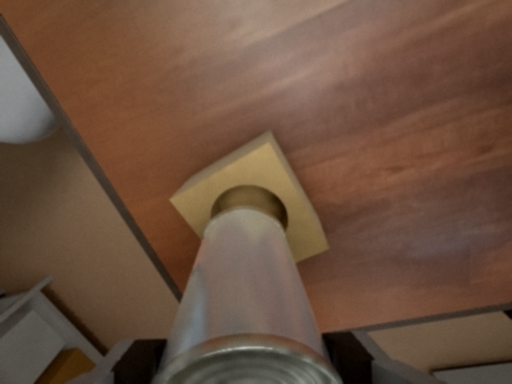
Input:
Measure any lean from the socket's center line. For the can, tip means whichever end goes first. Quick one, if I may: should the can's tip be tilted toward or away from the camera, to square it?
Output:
Toward
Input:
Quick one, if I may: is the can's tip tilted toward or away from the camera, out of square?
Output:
Away
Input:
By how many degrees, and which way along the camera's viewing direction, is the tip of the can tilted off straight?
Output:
8° away from the camera
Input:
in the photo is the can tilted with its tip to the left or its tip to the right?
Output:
left
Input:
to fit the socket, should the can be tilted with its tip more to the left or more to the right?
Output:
right
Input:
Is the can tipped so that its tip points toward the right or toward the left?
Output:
Its tip points toward the left.
